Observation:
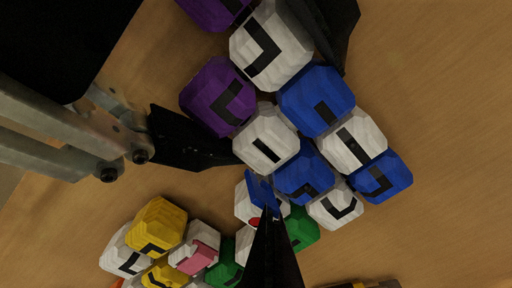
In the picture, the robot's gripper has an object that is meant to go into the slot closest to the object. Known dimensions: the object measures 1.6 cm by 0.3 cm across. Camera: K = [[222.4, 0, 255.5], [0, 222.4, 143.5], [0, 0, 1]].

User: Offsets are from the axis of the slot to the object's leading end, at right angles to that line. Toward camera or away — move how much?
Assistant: 9.7 mm toward the camera.
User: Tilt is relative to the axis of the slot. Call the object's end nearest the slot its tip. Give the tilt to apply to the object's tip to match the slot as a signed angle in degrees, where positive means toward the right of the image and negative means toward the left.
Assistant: +8°
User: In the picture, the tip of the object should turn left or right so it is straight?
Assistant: right
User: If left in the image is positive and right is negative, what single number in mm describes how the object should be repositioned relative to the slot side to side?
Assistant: -6.4 mm
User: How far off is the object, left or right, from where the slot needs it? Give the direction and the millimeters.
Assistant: 6.4 mm left
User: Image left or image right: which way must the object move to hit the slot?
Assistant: Image right
